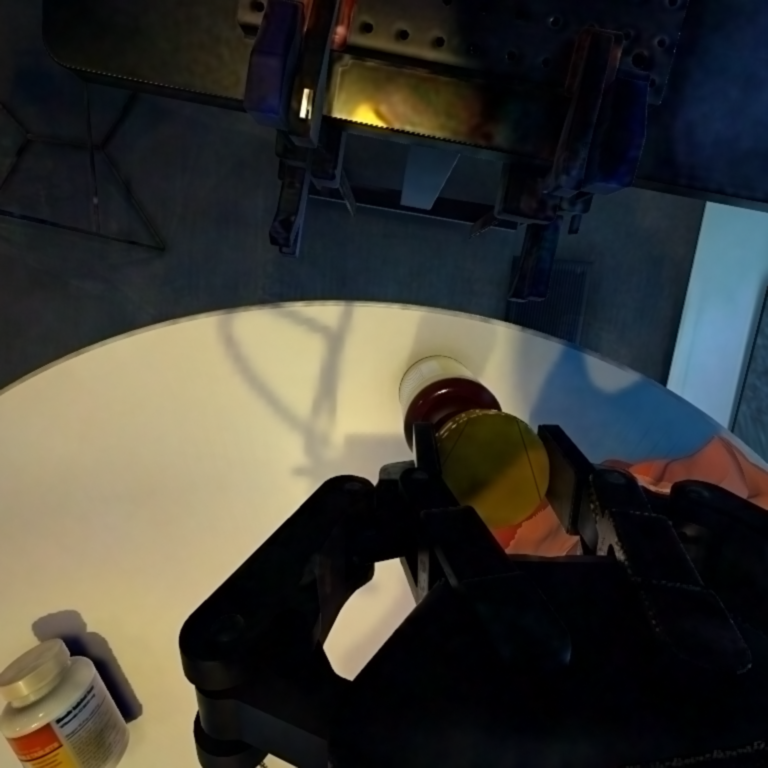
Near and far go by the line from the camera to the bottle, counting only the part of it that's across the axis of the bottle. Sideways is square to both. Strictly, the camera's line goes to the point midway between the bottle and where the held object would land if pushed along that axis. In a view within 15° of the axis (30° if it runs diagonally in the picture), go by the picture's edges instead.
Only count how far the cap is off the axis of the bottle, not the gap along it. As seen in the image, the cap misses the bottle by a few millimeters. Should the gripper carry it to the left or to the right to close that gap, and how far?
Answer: To the left, 3.5 mm

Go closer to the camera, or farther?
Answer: Farther.

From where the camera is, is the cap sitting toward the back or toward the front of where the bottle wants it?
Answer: front

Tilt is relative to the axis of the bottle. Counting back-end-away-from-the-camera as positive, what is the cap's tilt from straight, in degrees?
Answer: -8.9 degrees

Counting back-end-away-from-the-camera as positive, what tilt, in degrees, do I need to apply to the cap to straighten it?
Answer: 8.9 degrees

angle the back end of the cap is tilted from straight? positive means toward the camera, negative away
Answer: +8.9°
